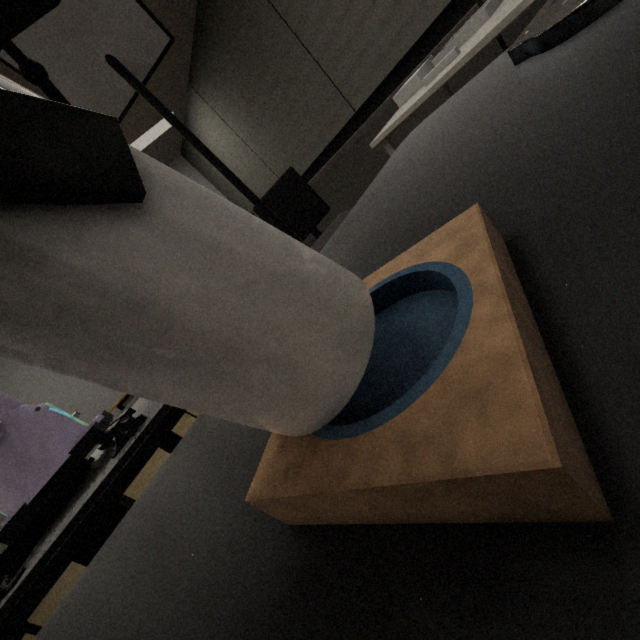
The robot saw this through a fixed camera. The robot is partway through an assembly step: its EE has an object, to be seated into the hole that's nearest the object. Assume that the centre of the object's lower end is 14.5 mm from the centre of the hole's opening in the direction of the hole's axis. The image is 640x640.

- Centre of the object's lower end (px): [308, 347]
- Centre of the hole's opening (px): [369, 340]
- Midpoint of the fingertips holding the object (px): [124, 237]
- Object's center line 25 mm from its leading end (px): [266, 330]
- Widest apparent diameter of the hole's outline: 193 px
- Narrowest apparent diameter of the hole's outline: 97 px
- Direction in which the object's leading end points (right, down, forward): [0.74, 0.37, 0.57]

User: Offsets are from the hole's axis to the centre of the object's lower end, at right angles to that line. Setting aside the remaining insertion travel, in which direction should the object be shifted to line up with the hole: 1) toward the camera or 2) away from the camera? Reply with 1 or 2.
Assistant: 1

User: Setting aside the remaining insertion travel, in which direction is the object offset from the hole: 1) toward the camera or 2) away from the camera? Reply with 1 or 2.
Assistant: 2

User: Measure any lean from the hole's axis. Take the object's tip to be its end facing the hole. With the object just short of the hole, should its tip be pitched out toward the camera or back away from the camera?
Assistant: Out toward the camera

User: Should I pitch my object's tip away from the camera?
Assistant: No.

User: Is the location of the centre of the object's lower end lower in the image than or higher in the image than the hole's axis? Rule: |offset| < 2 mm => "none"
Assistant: Lower

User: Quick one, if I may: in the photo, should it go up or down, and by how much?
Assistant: Up, 22.0 mm

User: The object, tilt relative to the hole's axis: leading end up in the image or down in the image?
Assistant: Up

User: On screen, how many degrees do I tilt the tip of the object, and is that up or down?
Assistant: 13°, down
